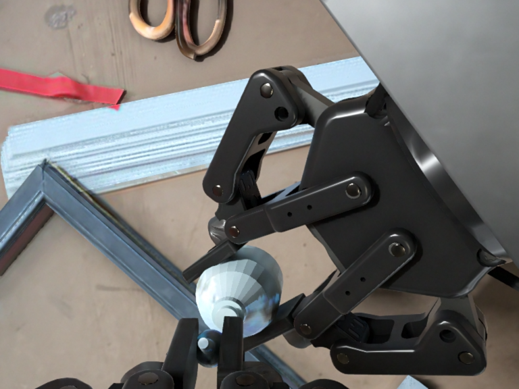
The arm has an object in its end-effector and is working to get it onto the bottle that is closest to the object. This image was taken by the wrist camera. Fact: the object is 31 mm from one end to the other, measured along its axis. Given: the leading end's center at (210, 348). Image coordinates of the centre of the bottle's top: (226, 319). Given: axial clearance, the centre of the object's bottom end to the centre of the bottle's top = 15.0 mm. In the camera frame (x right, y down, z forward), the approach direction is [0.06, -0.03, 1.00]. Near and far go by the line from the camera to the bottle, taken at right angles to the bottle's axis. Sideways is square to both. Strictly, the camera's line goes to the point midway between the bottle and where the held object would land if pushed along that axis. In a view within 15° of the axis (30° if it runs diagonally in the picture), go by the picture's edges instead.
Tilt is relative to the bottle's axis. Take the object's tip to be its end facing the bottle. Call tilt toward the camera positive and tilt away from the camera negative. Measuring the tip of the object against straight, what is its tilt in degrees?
-24°

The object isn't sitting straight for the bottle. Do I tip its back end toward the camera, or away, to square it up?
Away

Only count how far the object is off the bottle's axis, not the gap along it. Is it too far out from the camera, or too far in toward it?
Too far out from the camera, 7 mm.

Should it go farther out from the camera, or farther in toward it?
Farther in toward the camera, 7 mm.

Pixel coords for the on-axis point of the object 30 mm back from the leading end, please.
(202, 341)

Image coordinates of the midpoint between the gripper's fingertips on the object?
(210, 344)

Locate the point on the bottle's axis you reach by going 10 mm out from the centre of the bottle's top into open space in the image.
(222, 328)

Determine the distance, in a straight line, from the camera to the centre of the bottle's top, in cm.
18.2 cm

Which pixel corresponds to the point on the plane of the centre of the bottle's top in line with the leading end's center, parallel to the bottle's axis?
(216, 333)

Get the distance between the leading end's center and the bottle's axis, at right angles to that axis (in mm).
7 mm
